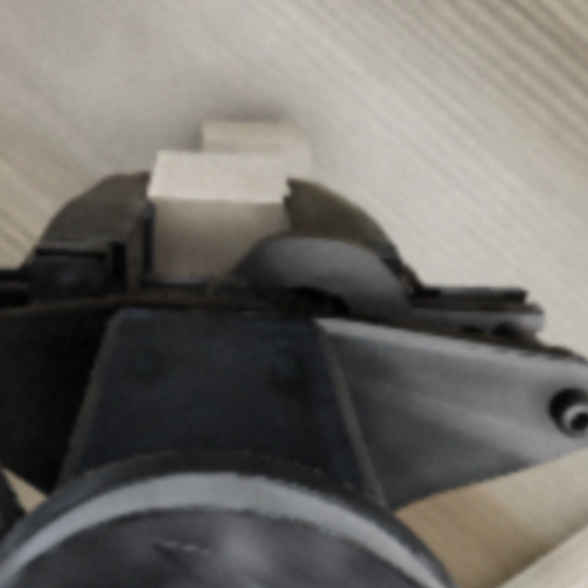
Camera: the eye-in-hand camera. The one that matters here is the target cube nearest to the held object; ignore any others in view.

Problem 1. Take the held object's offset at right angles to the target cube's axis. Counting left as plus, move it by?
-9.9 mm
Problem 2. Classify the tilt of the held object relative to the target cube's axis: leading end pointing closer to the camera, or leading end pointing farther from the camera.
Closer
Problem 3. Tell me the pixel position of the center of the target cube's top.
(255, 195)
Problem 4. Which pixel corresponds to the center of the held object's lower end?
(216, 210)
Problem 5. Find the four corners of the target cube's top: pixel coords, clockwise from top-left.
(202, 140), (312, 143), (307, 249), (199, 245)
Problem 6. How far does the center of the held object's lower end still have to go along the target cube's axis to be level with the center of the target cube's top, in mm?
Hard to tell at this size: roughly 10 to 30 mm. A closer look would settle it.
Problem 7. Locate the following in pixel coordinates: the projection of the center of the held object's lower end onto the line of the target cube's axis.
(259, 217)
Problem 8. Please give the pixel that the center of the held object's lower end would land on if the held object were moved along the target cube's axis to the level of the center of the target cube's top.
(216, 188)
